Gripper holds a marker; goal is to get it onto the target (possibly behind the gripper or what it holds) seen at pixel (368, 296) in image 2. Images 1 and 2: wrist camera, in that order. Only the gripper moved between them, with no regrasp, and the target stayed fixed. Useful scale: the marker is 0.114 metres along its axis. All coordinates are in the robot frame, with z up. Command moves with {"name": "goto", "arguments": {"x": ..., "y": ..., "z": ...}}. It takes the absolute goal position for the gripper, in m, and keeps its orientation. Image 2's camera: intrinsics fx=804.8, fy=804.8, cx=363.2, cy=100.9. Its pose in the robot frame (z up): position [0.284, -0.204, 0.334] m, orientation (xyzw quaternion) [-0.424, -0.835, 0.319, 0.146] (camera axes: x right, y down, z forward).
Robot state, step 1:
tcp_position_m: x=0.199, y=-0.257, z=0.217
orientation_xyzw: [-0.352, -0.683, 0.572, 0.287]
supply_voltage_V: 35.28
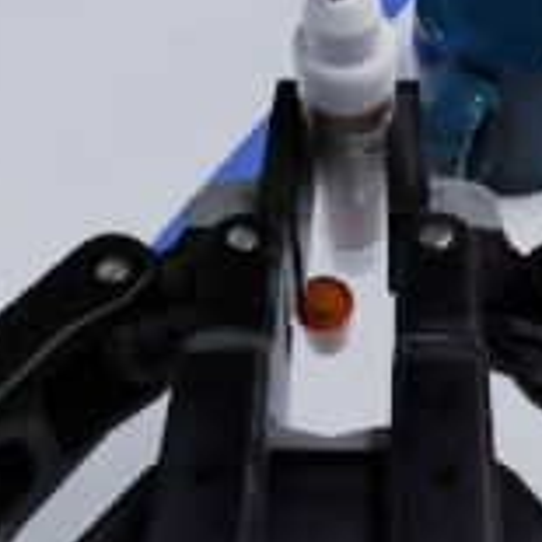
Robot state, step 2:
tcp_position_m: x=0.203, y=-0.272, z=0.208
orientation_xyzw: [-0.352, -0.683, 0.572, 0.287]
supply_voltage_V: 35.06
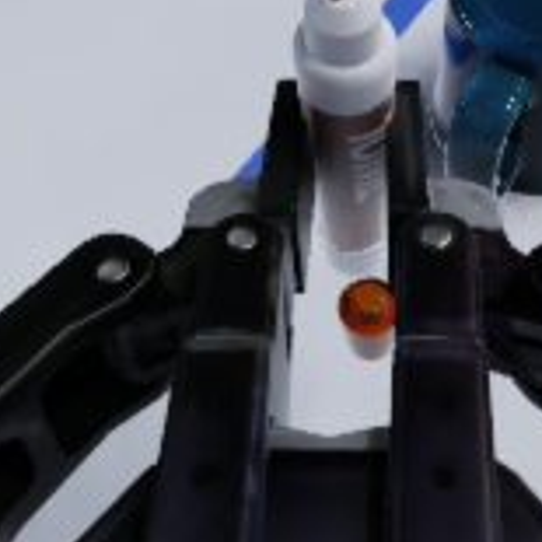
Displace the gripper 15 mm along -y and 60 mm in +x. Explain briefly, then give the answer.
Now at x=0.203, y=-0.272, z=0.208
Move by x=0.060, y=-0.015, z=0.000
x: 0.203 + 0.060 = 0.263
y: -0.272 - 0.015 = -0.287
z: 0.208 + 0.000 = 0.208
So: {"name": "goto", "arguments": {"x": 0.263, "y": -0.287, "z": 0.208}}
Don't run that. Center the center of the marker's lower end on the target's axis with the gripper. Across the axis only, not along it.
{"name": "goto", "arguments": {"x": 0.201, "y": -0.270, "z": 0.208}}
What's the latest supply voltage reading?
35.06 V
